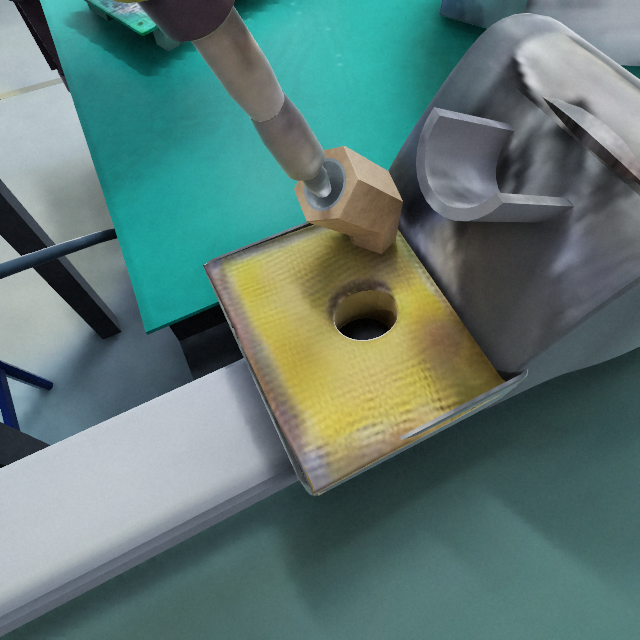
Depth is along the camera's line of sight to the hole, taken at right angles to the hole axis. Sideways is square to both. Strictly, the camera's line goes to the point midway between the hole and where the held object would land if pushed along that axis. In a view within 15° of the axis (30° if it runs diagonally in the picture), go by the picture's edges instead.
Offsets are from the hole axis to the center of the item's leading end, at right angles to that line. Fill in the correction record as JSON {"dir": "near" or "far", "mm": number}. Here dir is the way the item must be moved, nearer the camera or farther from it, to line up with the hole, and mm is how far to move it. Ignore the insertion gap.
{"dir": "far", "mm": 2.6}
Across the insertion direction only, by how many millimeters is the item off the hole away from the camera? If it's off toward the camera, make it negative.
-2.6 mm
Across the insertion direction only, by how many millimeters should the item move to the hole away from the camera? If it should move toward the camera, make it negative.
+2.6 mm
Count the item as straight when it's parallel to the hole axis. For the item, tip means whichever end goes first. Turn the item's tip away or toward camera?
toward
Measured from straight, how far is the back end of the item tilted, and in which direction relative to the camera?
10°, toward the camera
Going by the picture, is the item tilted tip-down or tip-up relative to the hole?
tip-down
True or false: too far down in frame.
True
